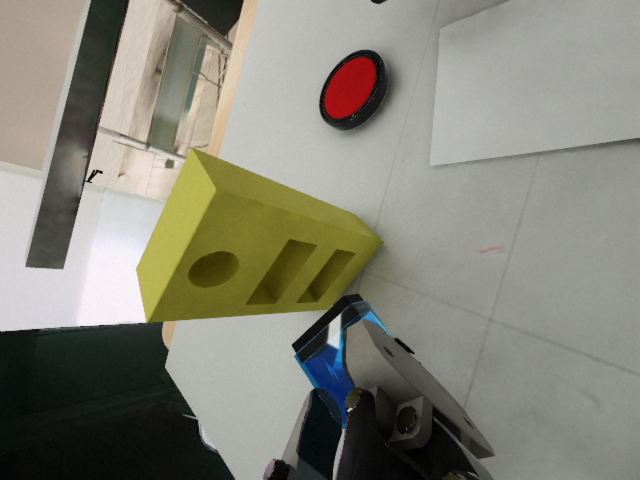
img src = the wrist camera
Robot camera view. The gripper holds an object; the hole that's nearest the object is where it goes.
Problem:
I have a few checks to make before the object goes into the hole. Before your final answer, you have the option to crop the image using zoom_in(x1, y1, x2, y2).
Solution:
zoom_in(250, 200, 440, 390)
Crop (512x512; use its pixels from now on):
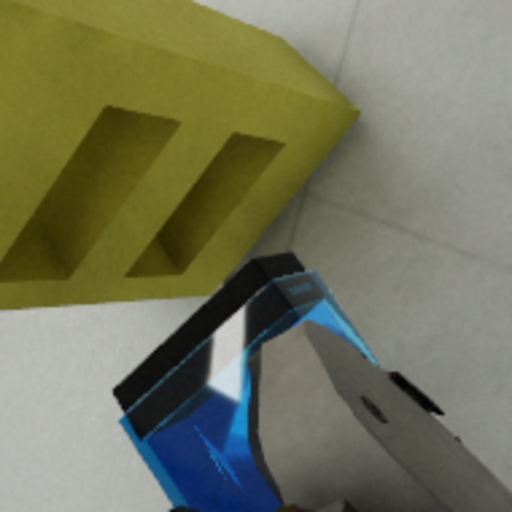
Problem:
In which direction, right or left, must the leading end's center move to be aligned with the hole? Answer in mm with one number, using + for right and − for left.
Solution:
-7
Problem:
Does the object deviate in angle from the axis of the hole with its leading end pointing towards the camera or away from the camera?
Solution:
towards
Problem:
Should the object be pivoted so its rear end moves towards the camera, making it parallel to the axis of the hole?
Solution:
yes
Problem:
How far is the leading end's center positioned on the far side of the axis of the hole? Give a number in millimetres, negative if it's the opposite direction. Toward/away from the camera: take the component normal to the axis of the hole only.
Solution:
13
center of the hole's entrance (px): [85, 201]
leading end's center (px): [199, 318]
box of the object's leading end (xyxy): [108, 248, 290, 389]
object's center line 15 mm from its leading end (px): [239, 380]
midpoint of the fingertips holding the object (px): [296, 449]
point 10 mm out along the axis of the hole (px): [105, 233]
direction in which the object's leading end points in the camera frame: [-0.55, -0.72, 0.43]
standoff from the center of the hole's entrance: 33 mm
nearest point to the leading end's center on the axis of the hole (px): [158, 316]
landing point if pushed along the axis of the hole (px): [126, 211]
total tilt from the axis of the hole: 10°
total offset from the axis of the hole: 15 mm
